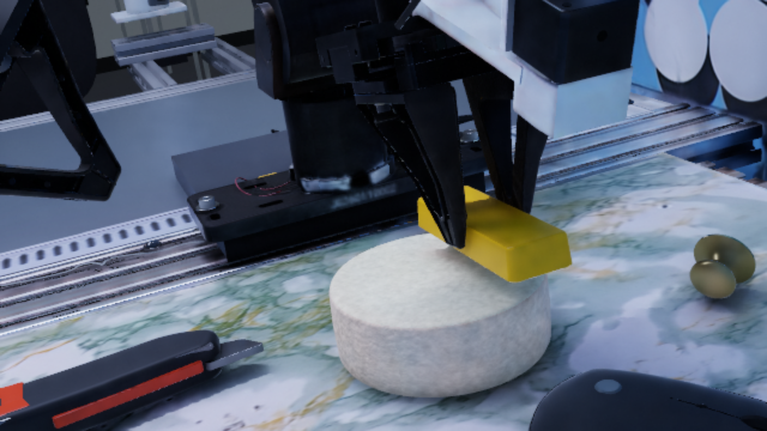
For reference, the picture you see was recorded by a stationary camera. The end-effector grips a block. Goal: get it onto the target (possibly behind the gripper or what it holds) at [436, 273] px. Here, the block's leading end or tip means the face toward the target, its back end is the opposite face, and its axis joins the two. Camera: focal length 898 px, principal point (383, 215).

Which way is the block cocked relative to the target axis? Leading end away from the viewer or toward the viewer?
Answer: toward
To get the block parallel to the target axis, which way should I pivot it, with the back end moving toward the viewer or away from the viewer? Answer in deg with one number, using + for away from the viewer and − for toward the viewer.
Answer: -3
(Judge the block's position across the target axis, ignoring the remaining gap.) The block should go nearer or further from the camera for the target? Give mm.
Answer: Further, 6.2 mm.
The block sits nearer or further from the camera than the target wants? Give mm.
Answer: Nearer, 6.2 mm.
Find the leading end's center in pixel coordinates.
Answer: (489, 244)
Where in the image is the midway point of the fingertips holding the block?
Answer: (487, 232)
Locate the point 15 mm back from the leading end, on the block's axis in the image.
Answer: (485, 213)
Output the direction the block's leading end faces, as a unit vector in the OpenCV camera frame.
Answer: [0.14, 0.94, 0.31]
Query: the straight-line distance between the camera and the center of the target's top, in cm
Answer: 41.9 cm
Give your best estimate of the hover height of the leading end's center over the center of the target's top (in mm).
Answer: 14.6 mm
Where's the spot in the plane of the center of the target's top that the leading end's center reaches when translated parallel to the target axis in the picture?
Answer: (491, 273)
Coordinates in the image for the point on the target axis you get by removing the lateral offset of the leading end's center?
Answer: (432, 244)
